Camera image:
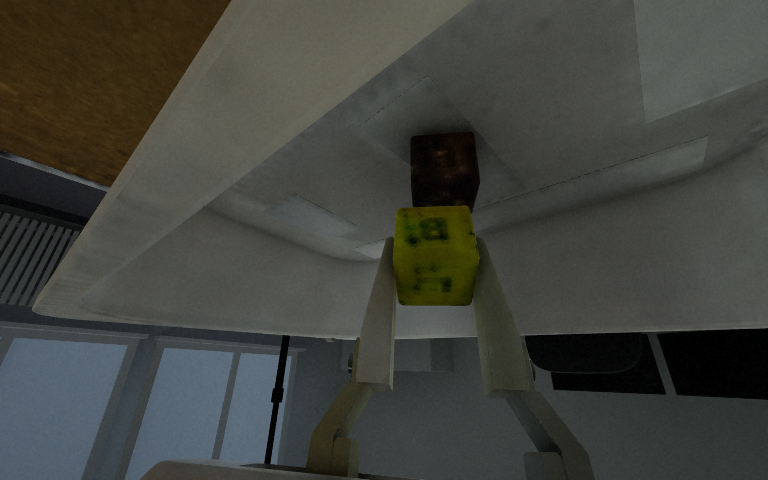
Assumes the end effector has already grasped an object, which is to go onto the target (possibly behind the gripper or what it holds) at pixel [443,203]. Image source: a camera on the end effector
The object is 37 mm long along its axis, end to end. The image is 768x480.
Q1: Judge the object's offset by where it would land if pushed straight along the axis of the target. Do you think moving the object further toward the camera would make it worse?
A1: Yes
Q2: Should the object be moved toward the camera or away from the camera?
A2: away from the camera
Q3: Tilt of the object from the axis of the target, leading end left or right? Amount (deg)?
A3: left, 1 deg
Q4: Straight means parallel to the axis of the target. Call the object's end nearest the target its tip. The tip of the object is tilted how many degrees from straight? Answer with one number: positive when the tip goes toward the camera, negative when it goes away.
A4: -21°
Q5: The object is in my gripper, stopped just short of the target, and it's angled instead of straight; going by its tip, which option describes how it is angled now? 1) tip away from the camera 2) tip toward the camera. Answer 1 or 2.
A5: 1
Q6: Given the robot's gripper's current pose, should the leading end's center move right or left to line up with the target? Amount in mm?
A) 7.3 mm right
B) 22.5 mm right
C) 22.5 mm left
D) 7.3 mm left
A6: A
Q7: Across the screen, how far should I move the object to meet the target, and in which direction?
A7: 7.3 mm to the right
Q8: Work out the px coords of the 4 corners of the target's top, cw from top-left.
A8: x=411, y=187, x=480, y=183, x=471, y=216, x=414, y=218
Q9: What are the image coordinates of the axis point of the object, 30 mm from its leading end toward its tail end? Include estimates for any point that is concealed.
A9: x=434, y=274
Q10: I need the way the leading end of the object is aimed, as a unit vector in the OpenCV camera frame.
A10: [0.08, -0.71, 0.70]
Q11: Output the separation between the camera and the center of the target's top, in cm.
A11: 17.8 cm
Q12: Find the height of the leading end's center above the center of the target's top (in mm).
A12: 19.4 mm
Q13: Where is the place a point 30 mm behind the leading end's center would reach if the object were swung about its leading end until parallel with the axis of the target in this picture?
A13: x=434, y=284
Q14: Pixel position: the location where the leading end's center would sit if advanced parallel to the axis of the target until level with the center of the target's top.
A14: x=430, y=200
